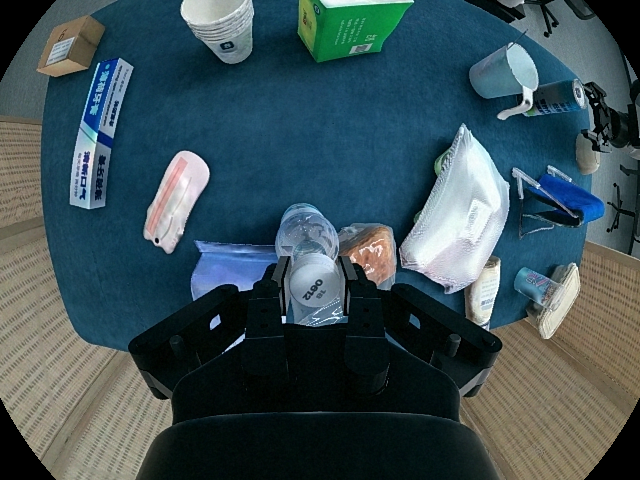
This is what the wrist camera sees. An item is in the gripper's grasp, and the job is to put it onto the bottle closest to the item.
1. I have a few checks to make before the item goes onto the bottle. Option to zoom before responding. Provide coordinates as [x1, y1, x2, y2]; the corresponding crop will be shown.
[260, 200, 360, 300]
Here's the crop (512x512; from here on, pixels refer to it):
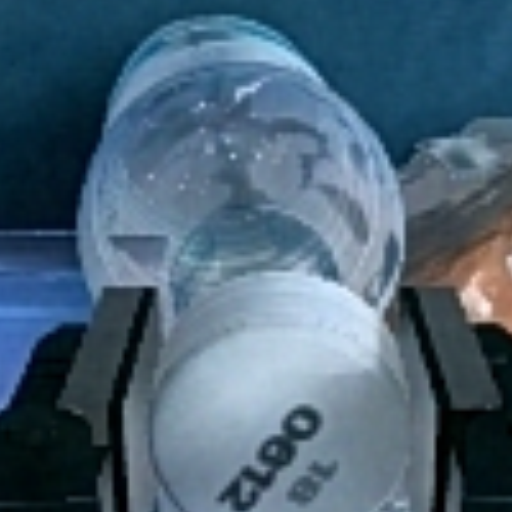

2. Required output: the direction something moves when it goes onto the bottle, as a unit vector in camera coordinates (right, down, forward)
[-0.12, -0.25, 0.96]

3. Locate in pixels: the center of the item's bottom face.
[279, 380]

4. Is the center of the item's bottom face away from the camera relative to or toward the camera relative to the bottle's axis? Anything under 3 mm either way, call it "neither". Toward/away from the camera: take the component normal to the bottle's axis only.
neither

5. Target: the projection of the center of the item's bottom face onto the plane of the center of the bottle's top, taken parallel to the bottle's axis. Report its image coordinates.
[263, 318]

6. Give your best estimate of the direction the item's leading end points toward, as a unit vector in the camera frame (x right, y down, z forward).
[-0.03, -0.33, 0.94]

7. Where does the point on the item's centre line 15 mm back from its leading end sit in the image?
[280, 440]

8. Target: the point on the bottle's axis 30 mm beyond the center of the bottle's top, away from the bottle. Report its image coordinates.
[283, 404]

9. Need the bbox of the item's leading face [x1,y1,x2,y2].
[156, 267, 400, 484]

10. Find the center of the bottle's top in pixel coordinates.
[262, 320]

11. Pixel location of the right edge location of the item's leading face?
[399, 356]

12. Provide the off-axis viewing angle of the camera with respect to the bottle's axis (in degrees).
20 deg

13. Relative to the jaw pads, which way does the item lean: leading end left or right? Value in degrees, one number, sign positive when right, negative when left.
0

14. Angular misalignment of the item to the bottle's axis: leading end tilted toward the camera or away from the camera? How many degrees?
Toward, 4 deg

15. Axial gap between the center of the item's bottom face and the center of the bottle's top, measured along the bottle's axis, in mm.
23.1 mm

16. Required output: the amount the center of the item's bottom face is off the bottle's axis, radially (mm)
0.3 mm
